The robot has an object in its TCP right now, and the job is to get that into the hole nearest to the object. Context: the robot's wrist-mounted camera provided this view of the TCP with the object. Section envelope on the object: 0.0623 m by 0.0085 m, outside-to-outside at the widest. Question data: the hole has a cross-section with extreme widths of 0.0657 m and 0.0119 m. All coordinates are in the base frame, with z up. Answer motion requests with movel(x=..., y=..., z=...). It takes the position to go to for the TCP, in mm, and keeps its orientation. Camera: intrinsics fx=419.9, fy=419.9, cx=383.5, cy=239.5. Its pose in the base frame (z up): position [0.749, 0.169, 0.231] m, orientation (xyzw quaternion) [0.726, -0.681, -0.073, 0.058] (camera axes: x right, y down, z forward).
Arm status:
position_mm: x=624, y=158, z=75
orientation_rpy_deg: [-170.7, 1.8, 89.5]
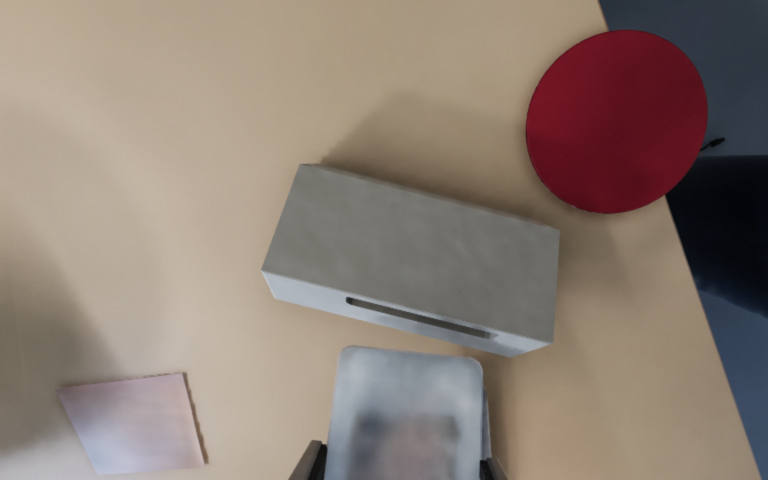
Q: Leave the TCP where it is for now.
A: movel(x=624, y=158, z=75)

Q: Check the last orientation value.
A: [-170.7, 1.8, 89.5]
